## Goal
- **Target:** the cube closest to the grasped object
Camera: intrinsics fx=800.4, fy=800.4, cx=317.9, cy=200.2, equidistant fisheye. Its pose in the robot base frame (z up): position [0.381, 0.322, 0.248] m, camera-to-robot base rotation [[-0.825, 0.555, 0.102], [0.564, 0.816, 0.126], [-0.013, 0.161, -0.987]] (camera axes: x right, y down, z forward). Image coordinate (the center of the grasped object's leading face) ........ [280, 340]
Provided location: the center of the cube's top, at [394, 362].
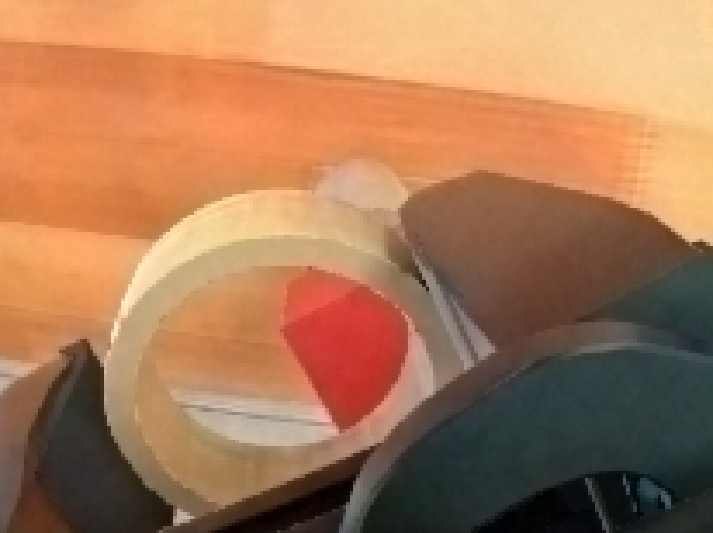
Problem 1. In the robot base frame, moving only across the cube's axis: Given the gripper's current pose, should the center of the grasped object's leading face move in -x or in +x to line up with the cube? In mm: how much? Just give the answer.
5.7 mm -x
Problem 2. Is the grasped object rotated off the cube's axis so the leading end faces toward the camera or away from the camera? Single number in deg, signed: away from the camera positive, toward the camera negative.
-10
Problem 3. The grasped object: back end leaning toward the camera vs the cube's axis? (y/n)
no
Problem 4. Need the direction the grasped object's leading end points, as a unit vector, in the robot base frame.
[-0.02, -0.18, -0.98]
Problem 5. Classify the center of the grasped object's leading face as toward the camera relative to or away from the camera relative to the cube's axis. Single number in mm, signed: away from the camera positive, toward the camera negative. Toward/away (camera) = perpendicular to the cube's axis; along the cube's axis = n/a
-16.3
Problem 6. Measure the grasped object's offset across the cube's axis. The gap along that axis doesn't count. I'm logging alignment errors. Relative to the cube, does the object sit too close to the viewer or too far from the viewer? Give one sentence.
It sits too close to the viewer.
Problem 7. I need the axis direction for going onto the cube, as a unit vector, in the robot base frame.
[0.00, 0.00, -1.00]
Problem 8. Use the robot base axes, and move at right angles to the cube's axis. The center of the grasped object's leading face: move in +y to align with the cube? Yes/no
yes
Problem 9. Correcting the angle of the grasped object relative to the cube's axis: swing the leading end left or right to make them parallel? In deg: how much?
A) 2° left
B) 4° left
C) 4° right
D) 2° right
C
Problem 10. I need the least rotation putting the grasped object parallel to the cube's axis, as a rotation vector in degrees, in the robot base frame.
[10, -1, 0]
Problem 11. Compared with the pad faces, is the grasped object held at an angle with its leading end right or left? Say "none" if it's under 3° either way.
none
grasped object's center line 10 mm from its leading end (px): [283, 381]
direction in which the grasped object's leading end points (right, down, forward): [-0.07, -0.32, 0.95]
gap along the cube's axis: 31.9 mm
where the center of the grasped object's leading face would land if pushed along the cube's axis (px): [292, 277]
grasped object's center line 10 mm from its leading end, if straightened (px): [275, 369]
